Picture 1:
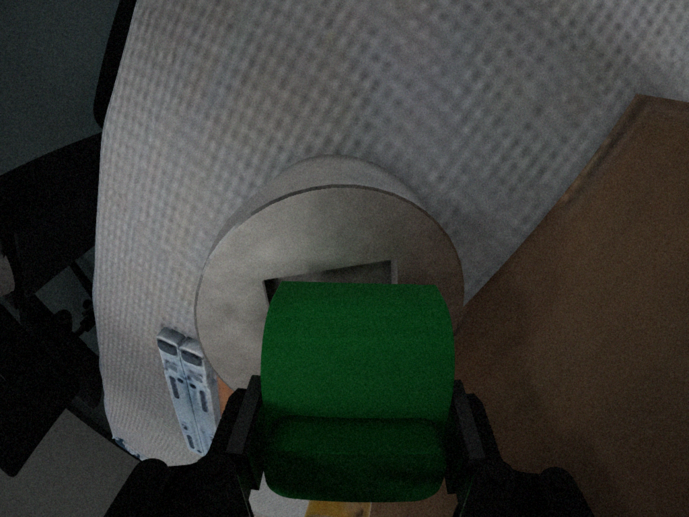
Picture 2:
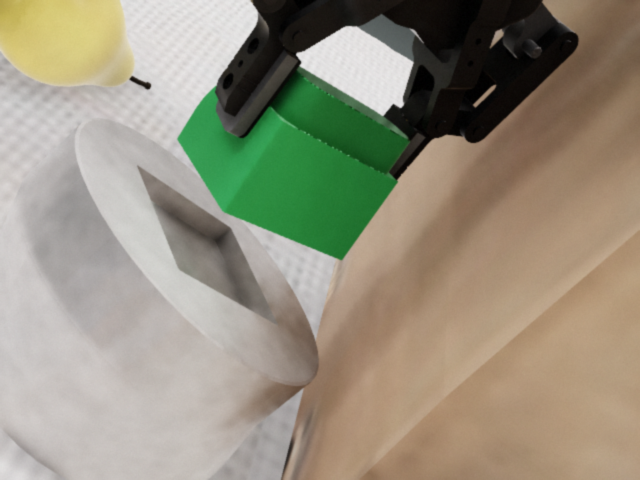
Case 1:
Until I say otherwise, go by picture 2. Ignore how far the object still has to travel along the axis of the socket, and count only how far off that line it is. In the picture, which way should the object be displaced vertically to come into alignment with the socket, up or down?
Down
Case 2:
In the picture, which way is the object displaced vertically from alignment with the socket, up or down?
Up
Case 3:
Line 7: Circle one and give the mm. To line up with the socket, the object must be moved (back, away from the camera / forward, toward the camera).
Forward, toward the camera, 6.6 mm
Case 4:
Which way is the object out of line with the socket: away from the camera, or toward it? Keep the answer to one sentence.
It is out of line away from the camera.
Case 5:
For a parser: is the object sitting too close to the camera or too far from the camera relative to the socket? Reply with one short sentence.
It is too far from the camera.
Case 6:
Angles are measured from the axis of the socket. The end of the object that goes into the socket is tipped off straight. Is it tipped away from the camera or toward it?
away
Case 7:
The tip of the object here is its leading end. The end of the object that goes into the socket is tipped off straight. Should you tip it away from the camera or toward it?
toward
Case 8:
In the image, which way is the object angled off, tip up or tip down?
Tip down
